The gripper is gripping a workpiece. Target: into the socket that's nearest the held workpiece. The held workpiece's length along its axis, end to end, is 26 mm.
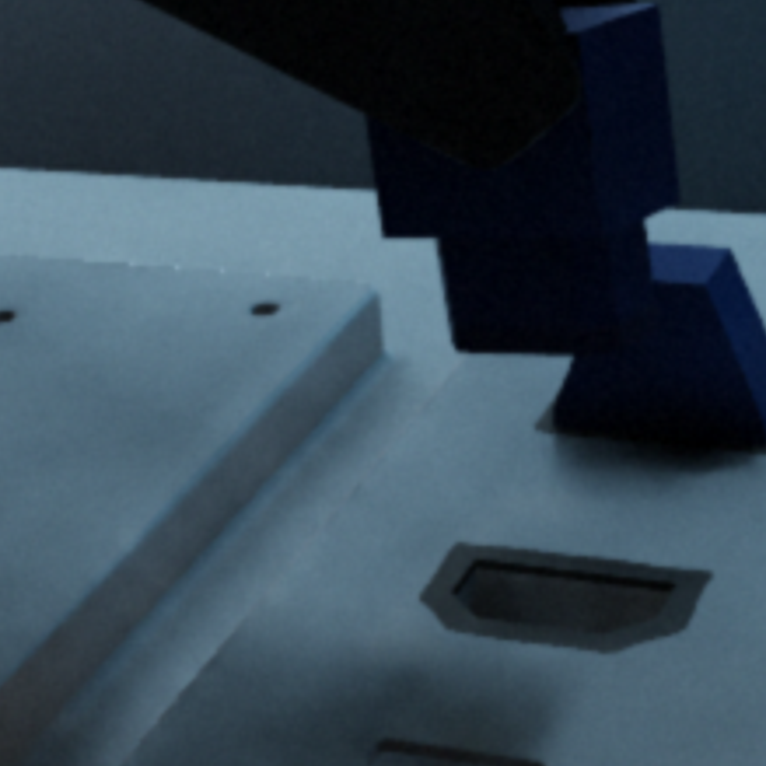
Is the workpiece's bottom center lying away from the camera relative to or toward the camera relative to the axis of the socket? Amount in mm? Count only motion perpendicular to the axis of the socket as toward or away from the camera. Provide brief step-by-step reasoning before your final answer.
Bottom at (547, 341), socket at (557, 597)
Gap along the axis ≈ 24.1 mm
Pushed straight in, it lands at (558, 596)
Its miss has a component of 0.8 px away from the camera
Scale that way ≈ 5.67 px/mm
Offset = 0.8 / 5.67 = 0.1 mm
=> 0.1 mm away

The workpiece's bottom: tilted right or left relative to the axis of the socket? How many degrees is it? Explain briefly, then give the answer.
Bottom at (547, 341)
10 mm back along its center line: (532, 222)
If it were straight, that would be at (542, 227)
The difference has a component of 9.6 px left
At about 12.51 px/mm, that's 9.6 / 12.51 = 0.8 mm
Its upper end leans asin(0.8 / 10) = 5° that way, so its bottom points right
=> 5° right

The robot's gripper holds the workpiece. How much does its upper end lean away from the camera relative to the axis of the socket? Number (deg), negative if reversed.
10

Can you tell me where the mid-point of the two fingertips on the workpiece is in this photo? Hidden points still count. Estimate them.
(570, 117)

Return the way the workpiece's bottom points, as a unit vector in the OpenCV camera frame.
[0.16, 0.94, 0.30]

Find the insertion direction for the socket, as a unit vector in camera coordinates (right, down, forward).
[0.10, 0.88, 0.47]
